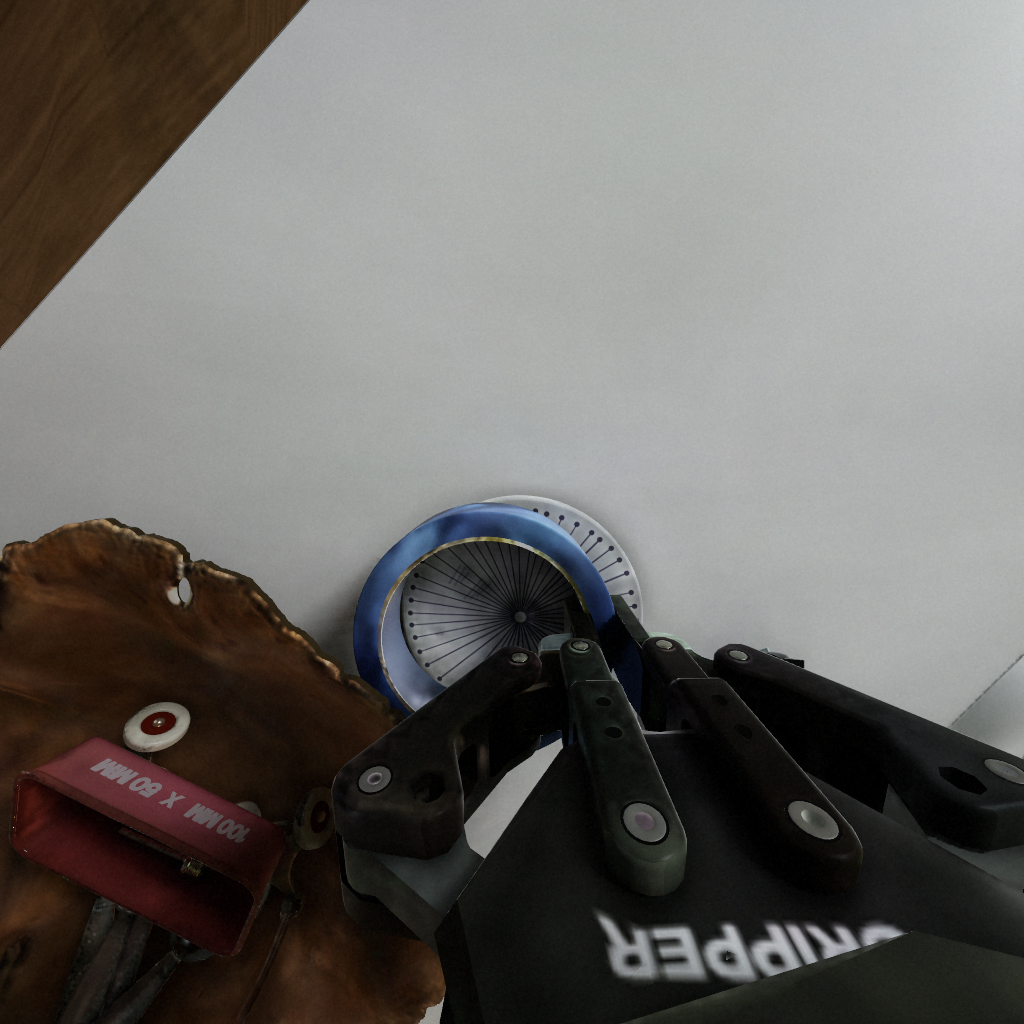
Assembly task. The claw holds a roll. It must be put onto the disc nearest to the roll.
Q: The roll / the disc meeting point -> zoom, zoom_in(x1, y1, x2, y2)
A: zoom_in(180, 210, 760, 790)
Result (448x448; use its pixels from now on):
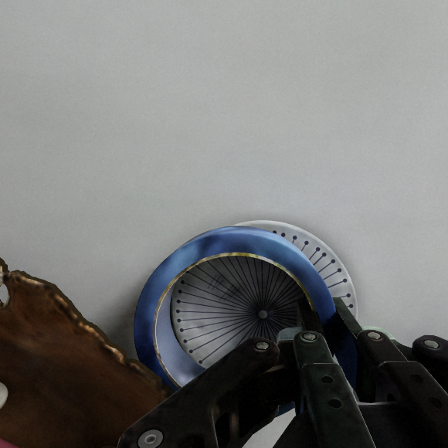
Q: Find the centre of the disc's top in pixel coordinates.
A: (262, 314)
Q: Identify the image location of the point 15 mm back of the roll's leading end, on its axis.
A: (236, 325)
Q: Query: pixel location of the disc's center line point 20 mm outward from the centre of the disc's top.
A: (260, 331)
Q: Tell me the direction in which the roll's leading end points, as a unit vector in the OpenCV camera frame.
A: [-0.01, -0.15, 0.99]
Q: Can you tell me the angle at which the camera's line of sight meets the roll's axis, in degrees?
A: 23
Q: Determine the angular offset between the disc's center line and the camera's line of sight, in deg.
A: 24
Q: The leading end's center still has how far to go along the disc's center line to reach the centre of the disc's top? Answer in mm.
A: 4.7 mm
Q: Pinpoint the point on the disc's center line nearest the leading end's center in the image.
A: (261, 318)
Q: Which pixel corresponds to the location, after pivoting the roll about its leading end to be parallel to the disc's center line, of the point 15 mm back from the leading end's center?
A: (234, 325)
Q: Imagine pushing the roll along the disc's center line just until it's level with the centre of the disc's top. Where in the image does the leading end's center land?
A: (239, 309)
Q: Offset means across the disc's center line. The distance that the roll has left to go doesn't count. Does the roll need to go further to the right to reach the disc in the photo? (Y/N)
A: Y
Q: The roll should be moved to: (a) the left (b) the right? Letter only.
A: b
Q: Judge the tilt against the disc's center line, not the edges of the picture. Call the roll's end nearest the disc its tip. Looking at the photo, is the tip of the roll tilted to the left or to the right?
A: To the left.
